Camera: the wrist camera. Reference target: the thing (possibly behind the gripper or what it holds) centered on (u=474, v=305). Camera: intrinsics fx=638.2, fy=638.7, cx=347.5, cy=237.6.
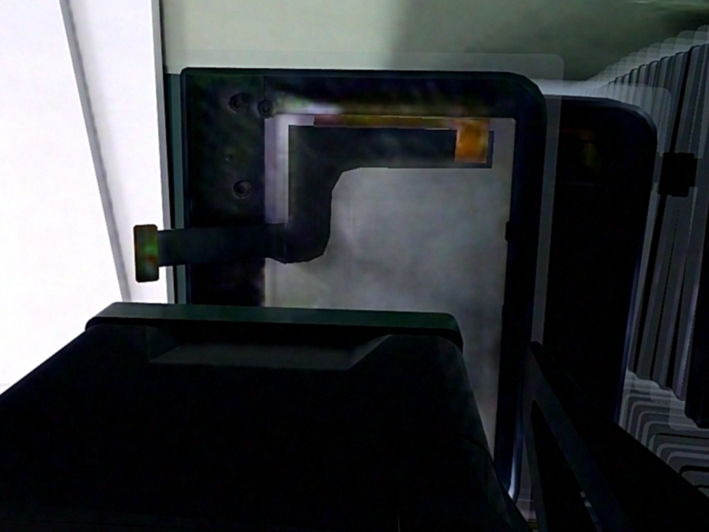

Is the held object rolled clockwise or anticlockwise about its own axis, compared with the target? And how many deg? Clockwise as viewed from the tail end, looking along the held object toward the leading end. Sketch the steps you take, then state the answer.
Across its leading end, its midline runs from (177, 292) to (545, 305)
Matched to the target, that would run from (177, 286) to (544, 312)
So it's rolled about 2° anticlockwise
Answer: anticlockwise, 2 degrees
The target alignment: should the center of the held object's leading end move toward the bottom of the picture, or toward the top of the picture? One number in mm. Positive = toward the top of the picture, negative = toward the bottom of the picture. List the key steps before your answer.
Leading end at (358, 299), target at (474, 305)
Gap along the axis ≈ 15.1 mm
Pushed straight on, it lands at (361, 285)
Its miss has a component of 16.8 px toward the top of the picture
Scale that way ≈ 3.29 px/mm
Offset = 16.8 / 3.29 = 5.1 mm
Answer: -5.1
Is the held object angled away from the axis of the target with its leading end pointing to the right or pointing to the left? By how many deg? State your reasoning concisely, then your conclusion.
Leading end at (358, 299)
10 mm back along its center line: (356, 309)
If it were straight, that would be at (355, 309)
The difference has a component of 0.8 px to the right
At about 3.86 px/mm, that's 0.8 / 3.86 = 0.2 mm
Its tail end leans asin(0.2 / 10) = 1° that way, so its leading end points to the left
Answer: left, 1 degree
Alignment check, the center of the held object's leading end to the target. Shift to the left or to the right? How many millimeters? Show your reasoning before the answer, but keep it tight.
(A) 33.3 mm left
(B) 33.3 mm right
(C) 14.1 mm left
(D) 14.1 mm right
Leading end at (358, 299), target at (474, 305)
Gap along the axis ≈ 15.1 mm
Pushed straight on, it lands at (361, 285)
Its miss has a component of 113.3 px to the left
Scale that way ≈ 3.4 px/mm
Offset = 113.3 / 3.4 = 33.3 mm
Answer: B
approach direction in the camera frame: [0.09, -0.17, 0.98]
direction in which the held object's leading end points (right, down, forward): [0.07, -0.18, 0.98]
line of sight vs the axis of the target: 17 degrees
